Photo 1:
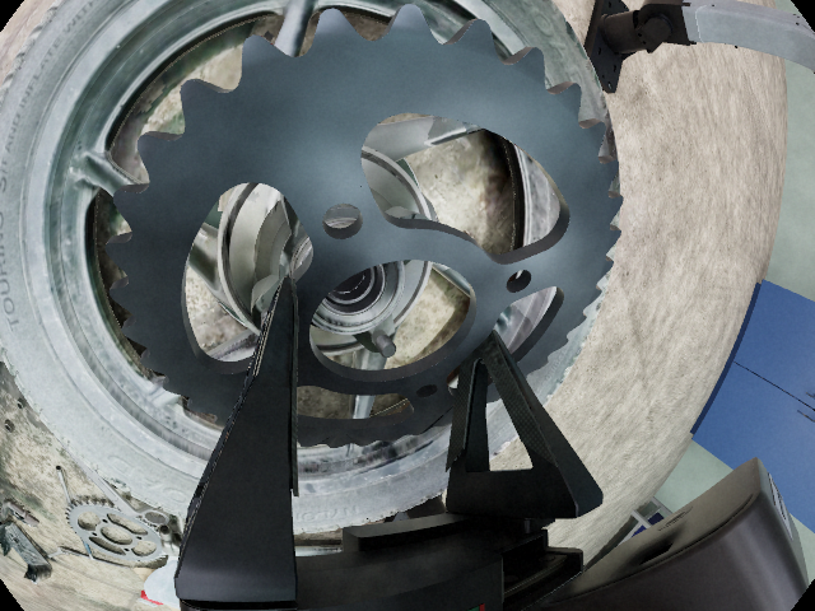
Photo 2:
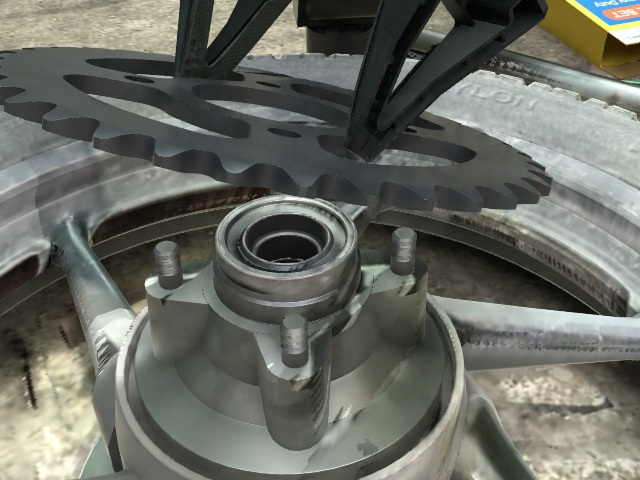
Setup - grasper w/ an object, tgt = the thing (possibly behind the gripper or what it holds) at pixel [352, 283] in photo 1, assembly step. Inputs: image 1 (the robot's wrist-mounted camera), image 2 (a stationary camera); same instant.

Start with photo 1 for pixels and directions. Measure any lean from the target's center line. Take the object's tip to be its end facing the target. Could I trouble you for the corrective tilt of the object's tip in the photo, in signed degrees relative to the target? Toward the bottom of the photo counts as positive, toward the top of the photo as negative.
+21°

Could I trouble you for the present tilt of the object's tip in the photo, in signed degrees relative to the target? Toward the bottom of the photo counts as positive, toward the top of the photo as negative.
-21°

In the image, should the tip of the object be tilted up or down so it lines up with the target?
down

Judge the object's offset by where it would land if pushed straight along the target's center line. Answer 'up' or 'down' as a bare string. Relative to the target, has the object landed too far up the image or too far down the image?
up

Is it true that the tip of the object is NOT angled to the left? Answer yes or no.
yes

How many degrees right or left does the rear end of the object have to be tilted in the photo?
6° right.

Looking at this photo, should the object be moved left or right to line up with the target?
It should be moved left.
